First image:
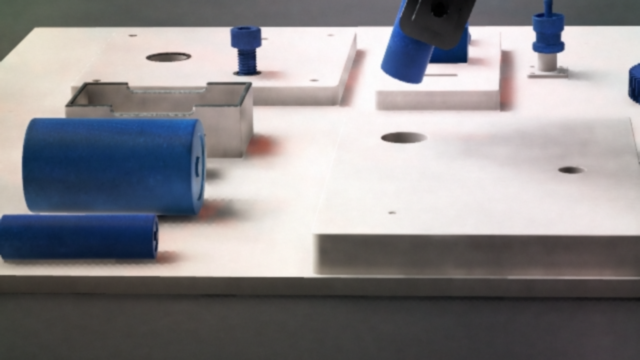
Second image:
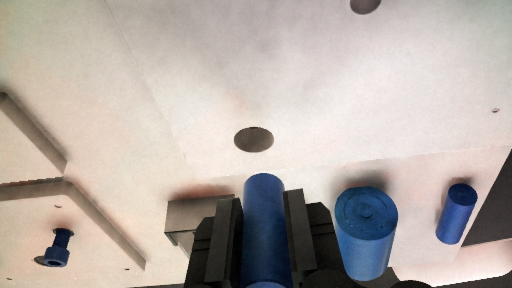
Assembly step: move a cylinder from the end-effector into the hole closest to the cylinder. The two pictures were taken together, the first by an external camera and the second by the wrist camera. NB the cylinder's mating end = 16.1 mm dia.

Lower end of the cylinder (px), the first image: (400, 75)
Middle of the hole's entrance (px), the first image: (404, 137)
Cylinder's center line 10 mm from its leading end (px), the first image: (409, 50)
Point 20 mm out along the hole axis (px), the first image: (404, 83)
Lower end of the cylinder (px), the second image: (264, 188)
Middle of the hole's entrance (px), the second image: (253, 140)
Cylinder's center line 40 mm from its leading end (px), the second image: (265, 272)
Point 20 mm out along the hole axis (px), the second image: (254, 180)
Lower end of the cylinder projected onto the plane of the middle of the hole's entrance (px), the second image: (262, 141)
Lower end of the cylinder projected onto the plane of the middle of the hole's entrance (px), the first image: (401, 139)
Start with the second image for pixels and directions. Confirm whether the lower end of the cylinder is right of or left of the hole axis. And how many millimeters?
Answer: Right, 3 mm
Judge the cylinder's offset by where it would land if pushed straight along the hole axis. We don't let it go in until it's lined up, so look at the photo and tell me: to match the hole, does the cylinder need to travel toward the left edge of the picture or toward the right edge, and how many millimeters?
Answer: Toward the left edge, 3 mm
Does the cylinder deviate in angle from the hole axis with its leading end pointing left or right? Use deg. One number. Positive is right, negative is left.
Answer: 1
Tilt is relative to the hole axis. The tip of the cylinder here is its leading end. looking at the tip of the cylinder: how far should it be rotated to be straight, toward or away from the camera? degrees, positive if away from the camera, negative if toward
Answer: -19°
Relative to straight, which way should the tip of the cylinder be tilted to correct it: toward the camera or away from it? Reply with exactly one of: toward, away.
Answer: toward
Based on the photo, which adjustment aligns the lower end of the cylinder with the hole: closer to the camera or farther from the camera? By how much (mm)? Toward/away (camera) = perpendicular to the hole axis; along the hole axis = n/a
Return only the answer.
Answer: Closer, 1 mm
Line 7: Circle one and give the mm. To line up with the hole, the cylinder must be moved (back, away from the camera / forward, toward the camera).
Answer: Forward, toward the camera, 1 mm
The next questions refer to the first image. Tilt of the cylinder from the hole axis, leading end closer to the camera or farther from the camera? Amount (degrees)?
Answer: Farther, 3°
